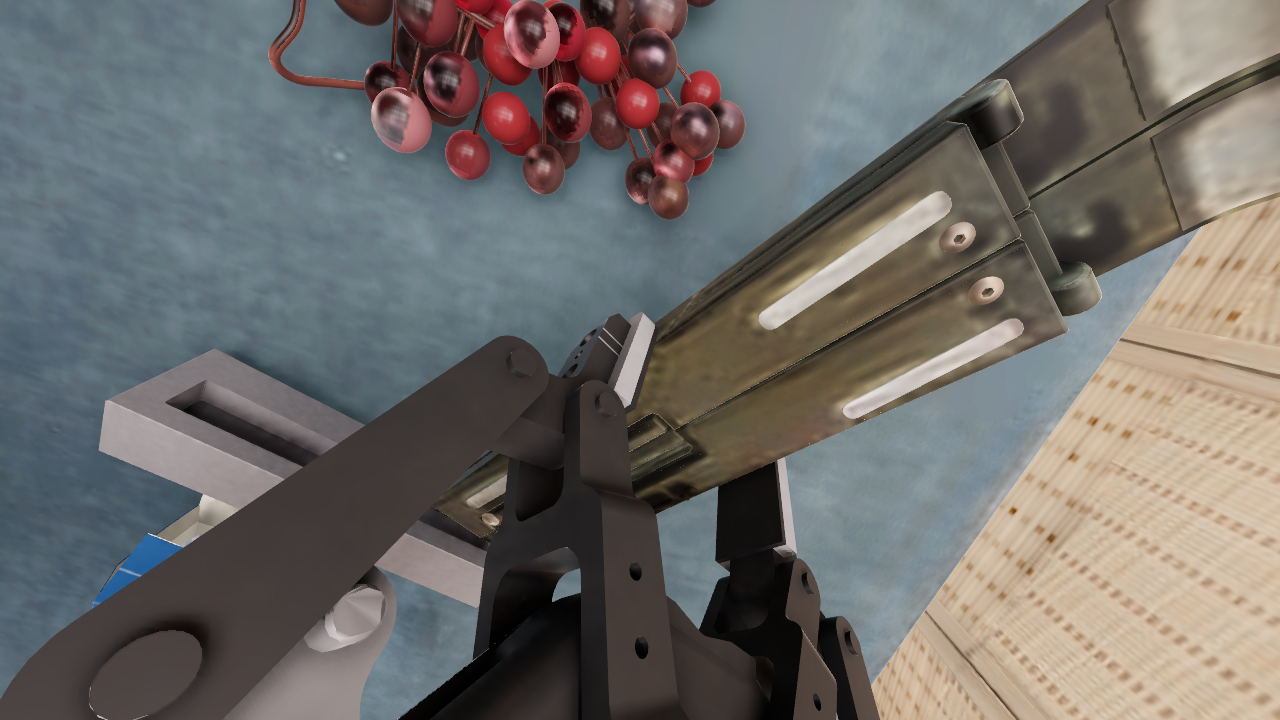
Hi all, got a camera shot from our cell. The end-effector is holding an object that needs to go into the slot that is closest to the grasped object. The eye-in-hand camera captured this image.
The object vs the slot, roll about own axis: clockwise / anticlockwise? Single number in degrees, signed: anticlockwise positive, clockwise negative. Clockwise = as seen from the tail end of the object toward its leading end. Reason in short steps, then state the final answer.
Across its leading end, its midline runs from (439, 489) to (535, 554)
Matched to the slot, that would run from (437, 491) to (535, 552)
So it's rolled about 2° clockwise
Final answer: -2

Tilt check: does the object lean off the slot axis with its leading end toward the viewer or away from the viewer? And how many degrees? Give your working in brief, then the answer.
Leading end at (489, 523)
50 mm back along its center line: (557, 484)
If it were straight, that would be at (545, 459)
The difference has a component of 10.9 px toward the viewer
At about 1.78 px/mm, that's 10.9 / 1.78 = 6.1 mm
Its tail end leans asin(6.1 / 50) = 7° that way, so its leading end points away from the viewer
Final answer: Away, 7°

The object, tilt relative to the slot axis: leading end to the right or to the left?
Left
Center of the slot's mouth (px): (439, 510)
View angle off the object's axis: 34°
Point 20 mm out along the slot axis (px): (457, 485)
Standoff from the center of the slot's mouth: 9.6 mm
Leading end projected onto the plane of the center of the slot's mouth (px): (479, 534)
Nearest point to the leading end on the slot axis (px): (447, 499)
